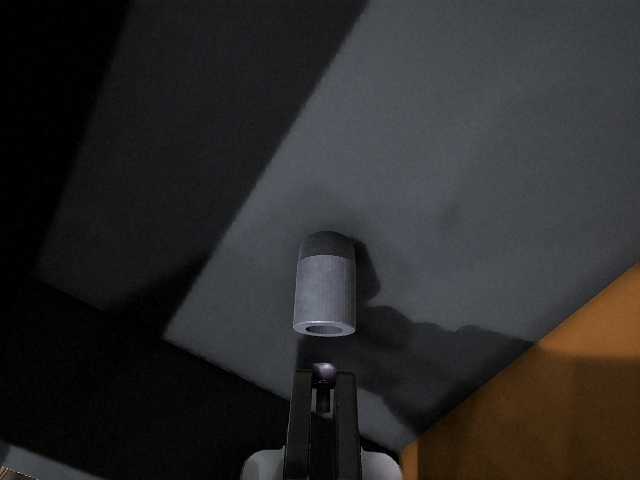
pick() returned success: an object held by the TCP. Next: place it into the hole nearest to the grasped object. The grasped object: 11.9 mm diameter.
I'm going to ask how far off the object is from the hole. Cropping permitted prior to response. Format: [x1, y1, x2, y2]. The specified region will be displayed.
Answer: [250, 290, 400, 440]
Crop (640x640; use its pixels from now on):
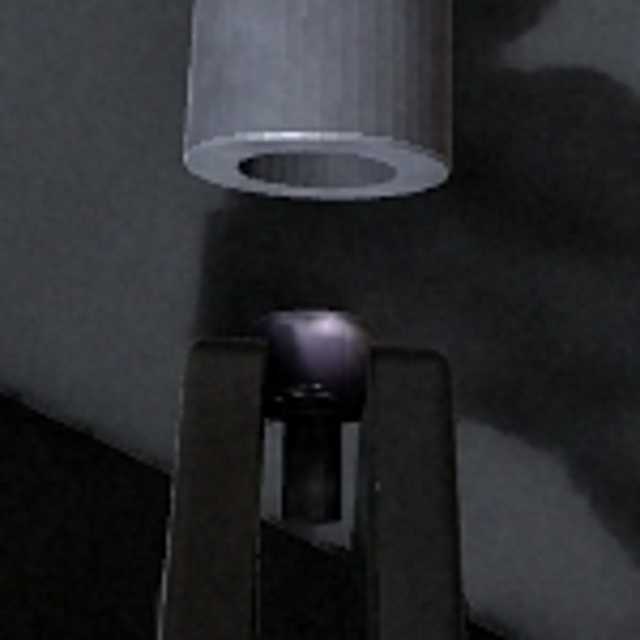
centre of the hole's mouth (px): (317, 170)
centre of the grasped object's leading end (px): (314, 320)
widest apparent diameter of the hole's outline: 162 px
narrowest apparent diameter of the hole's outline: 36 px
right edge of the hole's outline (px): (397, 173)
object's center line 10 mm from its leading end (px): (312, 442)
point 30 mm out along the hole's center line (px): (304, 541)
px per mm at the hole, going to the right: 11.2
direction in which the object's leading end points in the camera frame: [0.02, -0.88, 0.48]
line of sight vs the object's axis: 79.4 degrees
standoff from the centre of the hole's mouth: 12 mm
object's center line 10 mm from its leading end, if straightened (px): (310, 443)
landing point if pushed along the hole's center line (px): (319, 176)
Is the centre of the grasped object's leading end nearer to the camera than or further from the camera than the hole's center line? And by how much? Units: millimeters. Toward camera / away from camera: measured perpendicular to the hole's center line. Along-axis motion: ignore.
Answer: 2 mm further
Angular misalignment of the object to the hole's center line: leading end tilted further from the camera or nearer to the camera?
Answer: further
